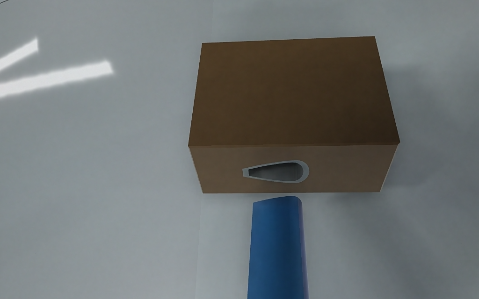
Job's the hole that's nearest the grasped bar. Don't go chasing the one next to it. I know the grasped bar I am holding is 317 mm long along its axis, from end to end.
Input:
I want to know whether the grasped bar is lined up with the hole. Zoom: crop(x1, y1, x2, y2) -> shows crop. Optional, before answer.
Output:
crop(170, 99, 370, 299)
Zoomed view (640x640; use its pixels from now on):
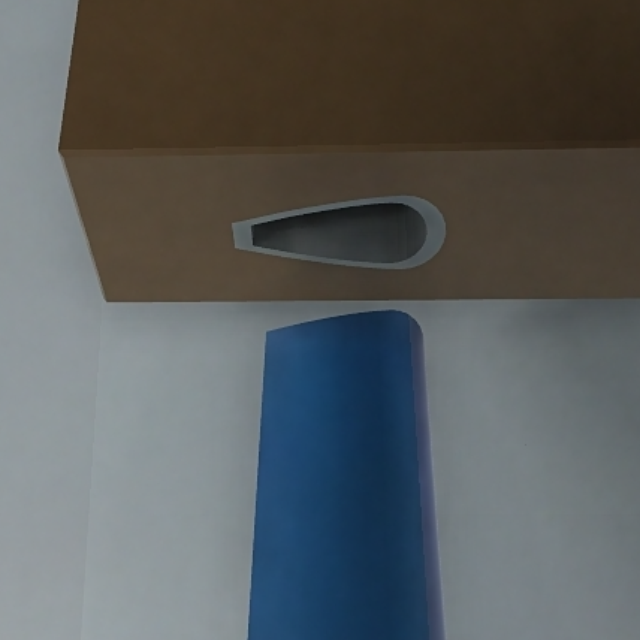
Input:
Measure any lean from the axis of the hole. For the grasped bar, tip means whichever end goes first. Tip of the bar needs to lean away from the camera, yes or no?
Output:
No
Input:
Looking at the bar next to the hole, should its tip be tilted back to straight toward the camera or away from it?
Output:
Its tip should be tilted back toward the camera.
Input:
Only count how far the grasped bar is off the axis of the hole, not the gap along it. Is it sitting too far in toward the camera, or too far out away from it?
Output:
Too far out away from it
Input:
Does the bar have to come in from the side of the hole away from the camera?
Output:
Yes
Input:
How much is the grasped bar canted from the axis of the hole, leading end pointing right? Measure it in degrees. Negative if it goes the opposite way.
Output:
1
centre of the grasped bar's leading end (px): (344, 343)
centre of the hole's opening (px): (339, 234)
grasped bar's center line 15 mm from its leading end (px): (346, 486)
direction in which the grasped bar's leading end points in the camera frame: [0.07, -0.60, 0.80]
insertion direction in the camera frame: [0.04, -0.81, 0.58]
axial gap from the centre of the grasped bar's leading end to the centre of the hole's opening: 9.7 mm
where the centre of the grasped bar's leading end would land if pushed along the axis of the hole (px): (343, 244)
